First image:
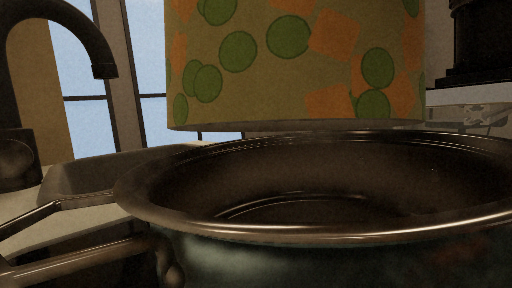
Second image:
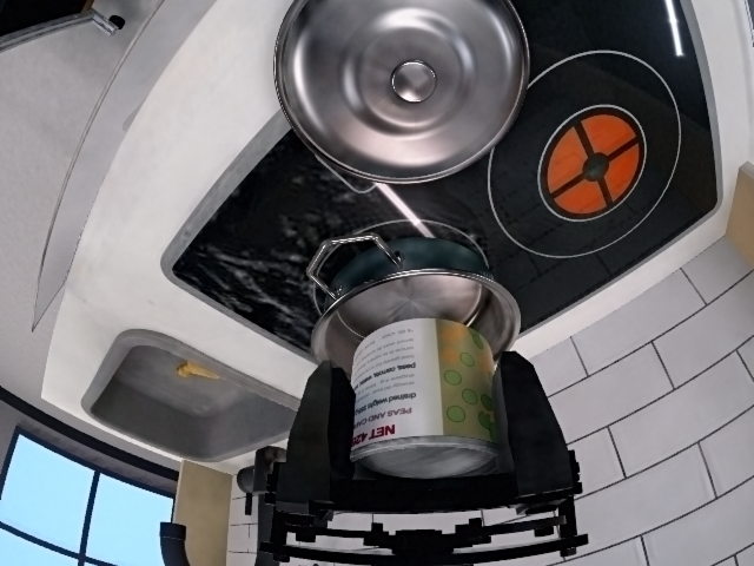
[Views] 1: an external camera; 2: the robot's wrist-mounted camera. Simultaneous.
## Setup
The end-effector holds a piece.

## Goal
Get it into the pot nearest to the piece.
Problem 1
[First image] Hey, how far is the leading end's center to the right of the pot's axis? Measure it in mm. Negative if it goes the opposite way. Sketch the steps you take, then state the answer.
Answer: Leading end at [288, 128], pot at [305, 149]
Gap along the axis ≈ 6.6 mm
Pushed straight in, it lands at [289, 151]
Its miss has a component of 16.0 px to the left
Scale that way ≈ 3.47 px/mm
Offset = 16.0 / 3.47 = 4.6 mm
Answer: -4.6
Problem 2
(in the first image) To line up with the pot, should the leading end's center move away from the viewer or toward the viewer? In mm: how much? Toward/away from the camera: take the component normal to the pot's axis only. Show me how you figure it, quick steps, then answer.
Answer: The first image: leading end at [288, 128], pot at [305, 149]
The second image: leading end at [423, 365], pot at [418, 348]
Let g be the gap along the axis, d the offset away from the first image's camera, and s the offset to the right in the first image
s ≈ -4.6 mm
In the first image it looks 6.1 mm out along the axis: 0.99 g + 0.17 d + 0.01 s = 6.1
In the second image it looks 0.8 mm across the axis (right is positive): -0.96 d + 0.28 s = 0.8
Solving: g = 6.6 mm, d = -2.2 mm
Answer: 2.2 mm away
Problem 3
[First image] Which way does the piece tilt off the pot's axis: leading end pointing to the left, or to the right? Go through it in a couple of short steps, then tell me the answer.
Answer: Leading end at [288, 128]
30 mm back along its center line: [286, 22]
If it were straight, that would be at [279, 17]
The difference has a component of 6.0 px to the right
At about 3.67 px/mm, that's 6.0 / 3.67 = 1.6 mm
Its tail end leans asin(1.6 / 30) = 3° that way, so its leading end points to the left
Answer: Left
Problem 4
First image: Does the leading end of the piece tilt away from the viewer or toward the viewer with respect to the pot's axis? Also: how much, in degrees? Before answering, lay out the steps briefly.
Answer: If it were straight, the piece would be seen about 85° from end-on
It's seen about 92° from end-on
Its tail end leans 92 - 85 = 7° away from the viewer, so its leading end points toward the viewer
Answer: 7 degrees toward
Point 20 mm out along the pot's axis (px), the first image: [300, 79]
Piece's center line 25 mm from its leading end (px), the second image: [424, 412]
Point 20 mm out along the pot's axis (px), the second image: [424, 385]
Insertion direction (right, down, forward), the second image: [-0.06, -0.70, 0.71]
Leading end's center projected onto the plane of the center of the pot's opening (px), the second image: [421, 354]
